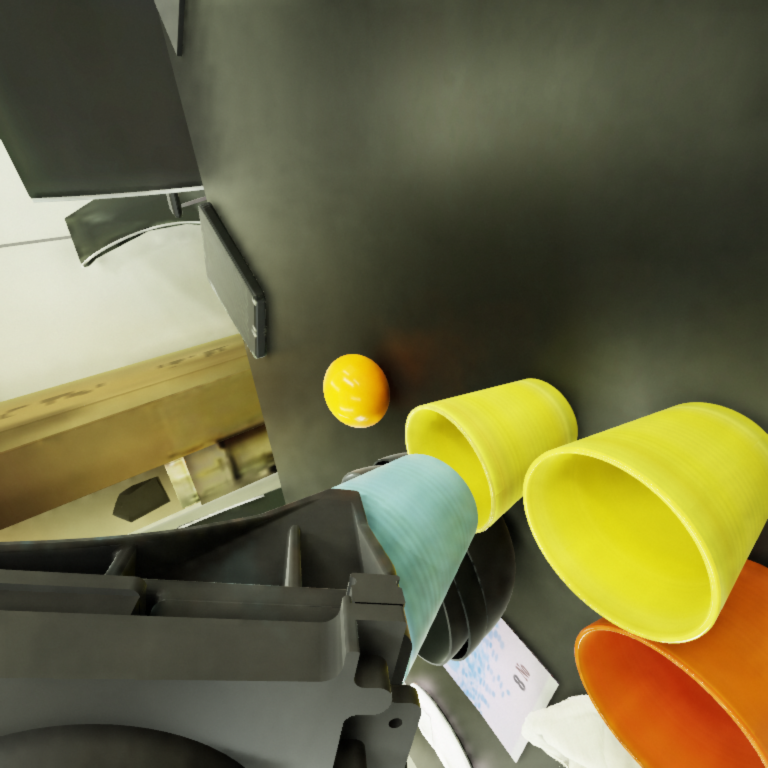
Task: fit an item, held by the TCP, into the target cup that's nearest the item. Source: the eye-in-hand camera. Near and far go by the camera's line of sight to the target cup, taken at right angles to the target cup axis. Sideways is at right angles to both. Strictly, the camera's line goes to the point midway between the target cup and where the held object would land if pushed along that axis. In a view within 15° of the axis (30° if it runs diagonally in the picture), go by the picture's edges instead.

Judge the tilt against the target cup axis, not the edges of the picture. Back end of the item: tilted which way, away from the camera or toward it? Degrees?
Toward the camera, 22°
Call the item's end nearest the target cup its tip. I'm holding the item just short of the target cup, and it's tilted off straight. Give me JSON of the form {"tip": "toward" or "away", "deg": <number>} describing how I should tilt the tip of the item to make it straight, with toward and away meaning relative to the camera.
{"tip": "toward", "deg": 22}
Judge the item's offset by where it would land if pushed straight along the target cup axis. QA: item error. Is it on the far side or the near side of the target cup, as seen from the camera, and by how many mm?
Near side, 10.0 mm
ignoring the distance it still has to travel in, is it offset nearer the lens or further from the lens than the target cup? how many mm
nearer the lens, 10.0 mm
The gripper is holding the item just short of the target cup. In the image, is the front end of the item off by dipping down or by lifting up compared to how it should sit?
up
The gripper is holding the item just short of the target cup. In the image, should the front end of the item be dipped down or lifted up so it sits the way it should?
down
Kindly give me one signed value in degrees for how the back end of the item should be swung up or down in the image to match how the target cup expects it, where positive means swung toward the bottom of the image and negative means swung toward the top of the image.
-9°
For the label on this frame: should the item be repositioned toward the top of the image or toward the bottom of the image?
Top
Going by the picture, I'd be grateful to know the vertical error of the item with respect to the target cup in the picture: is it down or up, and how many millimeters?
Down, 11.4 mm
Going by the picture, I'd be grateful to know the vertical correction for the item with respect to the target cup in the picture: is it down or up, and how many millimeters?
Up, 11.4 mm
